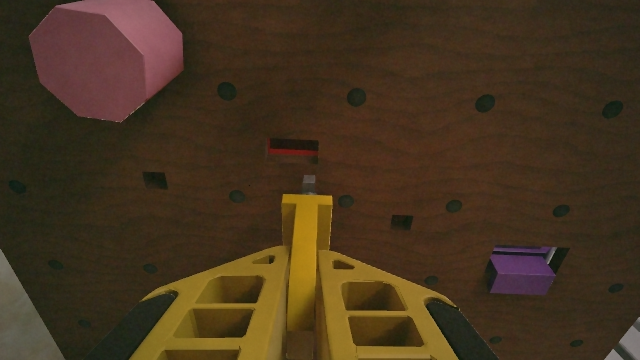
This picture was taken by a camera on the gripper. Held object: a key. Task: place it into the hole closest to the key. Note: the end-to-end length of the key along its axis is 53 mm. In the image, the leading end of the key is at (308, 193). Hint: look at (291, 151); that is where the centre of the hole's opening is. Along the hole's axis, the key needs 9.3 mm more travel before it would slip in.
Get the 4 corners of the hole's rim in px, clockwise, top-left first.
(264, 138), (319, 140), (318, 163), (265, 161)
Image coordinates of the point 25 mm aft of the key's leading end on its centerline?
(305, 250)
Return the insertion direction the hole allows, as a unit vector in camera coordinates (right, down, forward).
[0.01, -0.55, 0.84]
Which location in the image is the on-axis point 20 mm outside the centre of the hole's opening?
(286, 184)
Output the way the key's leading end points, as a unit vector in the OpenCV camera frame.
[0.01, -0.60, 0.80]
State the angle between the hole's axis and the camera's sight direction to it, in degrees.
29
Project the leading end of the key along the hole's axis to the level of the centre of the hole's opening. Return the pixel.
(309, 178)
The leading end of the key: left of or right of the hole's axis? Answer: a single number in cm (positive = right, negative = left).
0.72
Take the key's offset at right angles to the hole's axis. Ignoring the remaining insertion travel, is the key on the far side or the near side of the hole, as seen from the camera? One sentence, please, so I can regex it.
It is on the far side.
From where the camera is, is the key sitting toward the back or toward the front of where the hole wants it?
back
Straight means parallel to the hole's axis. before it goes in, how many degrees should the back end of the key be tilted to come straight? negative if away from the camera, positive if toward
+4°
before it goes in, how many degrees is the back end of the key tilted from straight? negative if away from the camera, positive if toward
-4°
